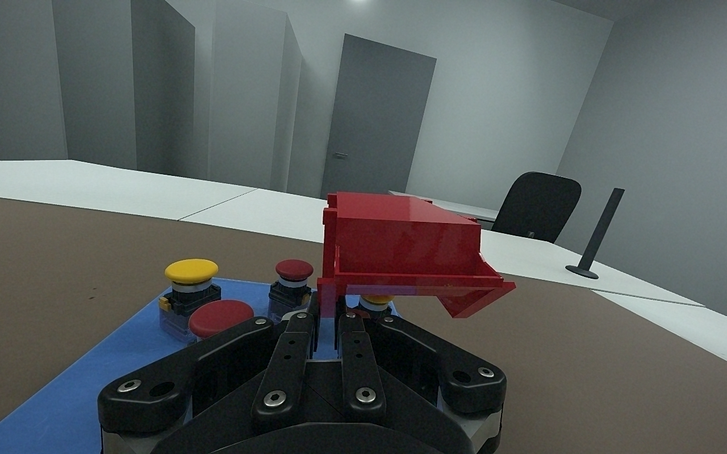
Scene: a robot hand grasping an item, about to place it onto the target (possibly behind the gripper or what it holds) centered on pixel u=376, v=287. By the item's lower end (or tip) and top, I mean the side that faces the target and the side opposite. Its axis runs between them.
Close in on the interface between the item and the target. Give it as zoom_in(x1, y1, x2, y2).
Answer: zoom_in(270, 160, 500, 390)
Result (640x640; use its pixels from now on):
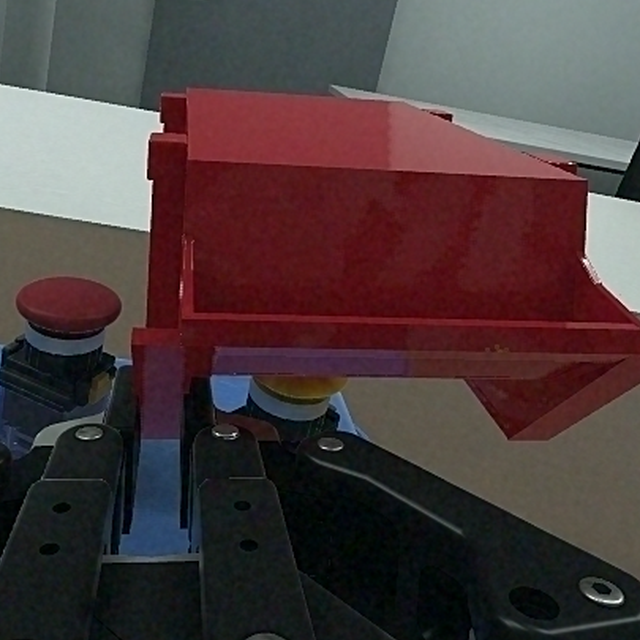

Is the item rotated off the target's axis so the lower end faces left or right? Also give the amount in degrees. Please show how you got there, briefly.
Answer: Lower end at [305, 323]
50 mm back along its center line: [319, 189]
If it were straight, that would be at [336, 192]
The difference has a component of 17.4 px left
At about 2.92 px/mm, that's 17.4 / 2.92 = 6.0 mm
Its top leans asin(6.0 / 50) = 7° that way, so its lower end points right
=> right, 7°

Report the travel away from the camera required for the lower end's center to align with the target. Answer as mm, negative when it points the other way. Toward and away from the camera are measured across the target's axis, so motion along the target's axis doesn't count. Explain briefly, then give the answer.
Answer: Lower end at [305, 323], target at [298, 354]
Gap along the axis ≈ 13.7 mm
Pushed straight on, it lands at [298, 356]
Its miss has a component of 2.8 px closer to the camera
Scale that way ≈ 1.28 px/mm
Offset = 2.8 / 1.28 = 2.2 mm
=> 2.2

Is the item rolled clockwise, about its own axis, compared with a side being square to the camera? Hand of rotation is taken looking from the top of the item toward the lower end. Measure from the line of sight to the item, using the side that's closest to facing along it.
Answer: no
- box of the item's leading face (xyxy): [136, 251, 550, 443]
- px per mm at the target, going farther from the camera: 1.3
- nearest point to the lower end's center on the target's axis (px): [305, 320]
